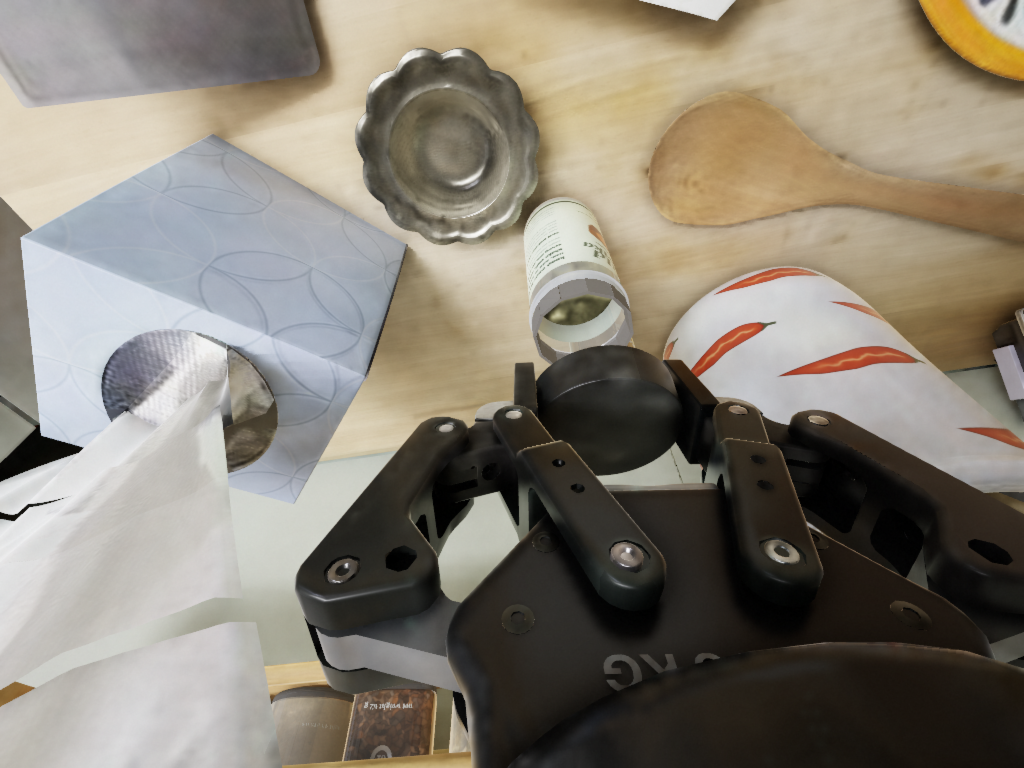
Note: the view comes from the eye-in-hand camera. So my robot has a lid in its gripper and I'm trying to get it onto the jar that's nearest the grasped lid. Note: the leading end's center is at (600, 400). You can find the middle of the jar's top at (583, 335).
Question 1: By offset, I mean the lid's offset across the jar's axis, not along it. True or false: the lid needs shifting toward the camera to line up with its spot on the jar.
False

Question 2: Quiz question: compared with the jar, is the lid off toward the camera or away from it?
Toward it
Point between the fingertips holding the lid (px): (593, 381)
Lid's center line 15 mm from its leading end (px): (606, 432)
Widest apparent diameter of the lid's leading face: 145 px
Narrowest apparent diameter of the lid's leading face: 98 px
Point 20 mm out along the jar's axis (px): (590, 363)
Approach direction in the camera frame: [-0.02, -0.68, 0.73]

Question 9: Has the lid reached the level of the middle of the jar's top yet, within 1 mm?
No
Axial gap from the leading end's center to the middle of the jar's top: 49.0 mm
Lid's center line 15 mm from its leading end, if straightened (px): (607, 431)
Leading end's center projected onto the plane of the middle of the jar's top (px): (581, 321)
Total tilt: 2 deg
